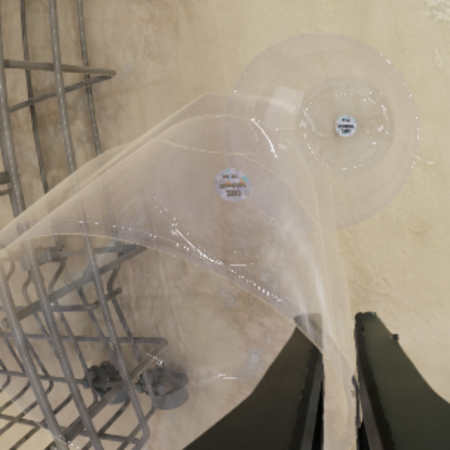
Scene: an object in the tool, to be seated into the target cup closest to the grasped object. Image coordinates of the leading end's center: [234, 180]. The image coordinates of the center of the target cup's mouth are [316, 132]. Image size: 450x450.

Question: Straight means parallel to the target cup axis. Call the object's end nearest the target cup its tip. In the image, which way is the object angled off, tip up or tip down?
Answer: Tip up
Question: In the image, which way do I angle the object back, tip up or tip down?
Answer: Tip down
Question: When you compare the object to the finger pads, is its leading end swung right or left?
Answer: Right
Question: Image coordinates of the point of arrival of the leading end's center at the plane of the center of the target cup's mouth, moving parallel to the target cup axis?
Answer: [269, 166]
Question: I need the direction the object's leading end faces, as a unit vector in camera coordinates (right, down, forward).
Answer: [0.04, -0.51, 0.86]
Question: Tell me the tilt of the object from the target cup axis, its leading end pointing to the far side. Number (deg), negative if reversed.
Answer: 1
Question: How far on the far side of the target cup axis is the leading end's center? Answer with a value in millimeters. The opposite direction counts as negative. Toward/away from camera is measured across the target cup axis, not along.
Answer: 23.9
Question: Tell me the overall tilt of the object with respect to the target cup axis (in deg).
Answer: 21
